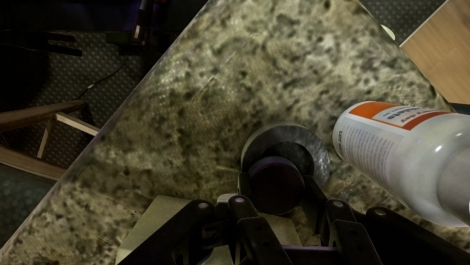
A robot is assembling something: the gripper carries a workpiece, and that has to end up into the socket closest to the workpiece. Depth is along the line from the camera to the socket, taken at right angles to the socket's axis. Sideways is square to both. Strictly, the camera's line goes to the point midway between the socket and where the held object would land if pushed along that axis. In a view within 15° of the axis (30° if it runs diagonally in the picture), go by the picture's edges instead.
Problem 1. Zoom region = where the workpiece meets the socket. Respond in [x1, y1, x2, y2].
[200, 100, 360, 260]
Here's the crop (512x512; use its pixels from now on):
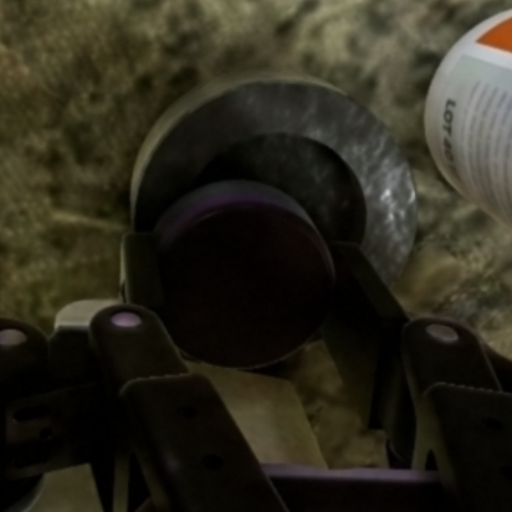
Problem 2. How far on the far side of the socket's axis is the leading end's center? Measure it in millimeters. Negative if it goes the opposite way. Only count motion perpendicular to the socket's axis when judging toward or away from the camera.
4.1
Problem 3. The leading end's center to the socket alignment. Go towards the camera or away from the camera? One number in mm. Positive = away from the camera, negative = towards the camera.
-4.1
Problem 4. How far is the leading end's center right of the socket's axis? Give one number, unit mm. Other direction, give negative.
-12.3
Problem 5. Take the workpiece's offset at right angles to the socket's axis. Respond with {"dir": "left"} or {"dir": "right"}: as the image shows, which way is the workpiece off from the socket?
{"dir": "left"}
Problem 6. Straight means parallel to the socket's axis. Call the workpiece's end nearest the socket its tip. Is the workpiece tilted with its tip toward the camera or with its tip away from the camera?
It's tilted 4° with its tip toward the camera.
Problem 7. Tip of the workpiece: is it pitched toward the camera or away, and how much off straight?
Toward, 4°
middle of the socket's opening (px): (274, 221)
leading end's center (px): (232, 260)
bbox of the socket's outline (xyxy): [183, 133, 366, 304]
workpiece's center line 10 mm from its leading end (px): (240, 282)
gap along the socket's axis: 1.4 mm
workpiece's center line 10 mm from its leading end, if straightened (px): (239, 279)
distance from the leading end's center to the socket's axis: 13.0 mm
